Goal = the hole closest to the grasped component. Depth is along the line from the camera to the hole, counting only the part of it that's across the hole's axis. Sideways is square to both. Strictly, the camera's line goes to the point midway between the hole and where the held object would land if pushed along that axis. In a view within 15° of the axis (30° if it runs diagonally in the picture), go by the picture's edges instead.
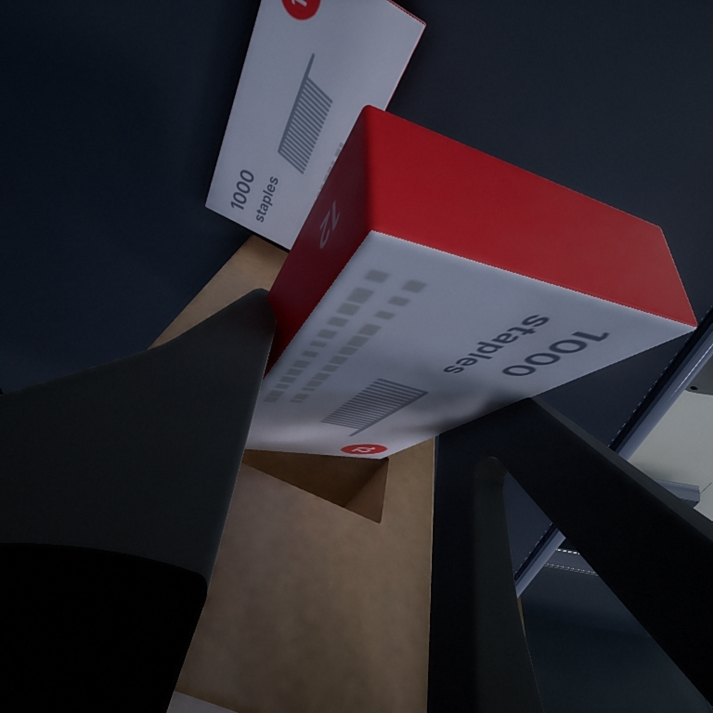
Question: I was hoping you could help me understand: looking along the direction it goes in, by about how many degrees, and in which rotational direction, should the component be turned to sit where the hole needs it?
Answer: 22° clockwise
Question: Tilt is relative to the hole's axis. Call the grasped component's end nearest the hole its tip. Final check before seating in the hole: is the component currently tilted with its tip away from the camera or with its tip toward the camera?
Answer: It is tilted with its tip 20° away from the camera.
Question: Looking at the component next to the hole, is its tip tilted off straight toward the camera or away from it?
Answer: Its tip is tilted off away from the camera.
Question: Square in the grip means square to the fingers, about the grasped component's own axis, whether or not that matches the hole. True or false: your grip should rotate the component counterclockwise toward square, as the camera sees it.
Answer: False
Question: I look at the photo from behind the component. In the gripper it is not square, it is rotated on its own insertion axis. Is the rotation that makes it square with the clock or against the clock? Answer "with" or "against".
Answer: with
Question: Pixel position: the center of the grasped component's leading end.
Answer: (304, 423)
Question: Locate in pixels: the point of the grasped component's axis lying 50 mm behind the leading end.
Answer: (438, 317)
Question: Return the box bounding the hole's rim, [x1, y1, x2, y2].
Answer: [197, 383, 389, 524]
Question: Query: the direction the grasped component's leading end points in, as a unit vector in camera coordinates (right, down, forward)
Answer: [-0.42, 0.38, 0.82]
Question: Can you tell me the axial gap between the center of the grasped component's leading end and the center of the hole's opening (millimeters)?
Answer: 7 mm
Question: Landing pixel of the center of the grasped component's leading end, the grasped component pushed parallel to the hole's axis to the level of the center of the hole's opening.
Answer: (292, 443)
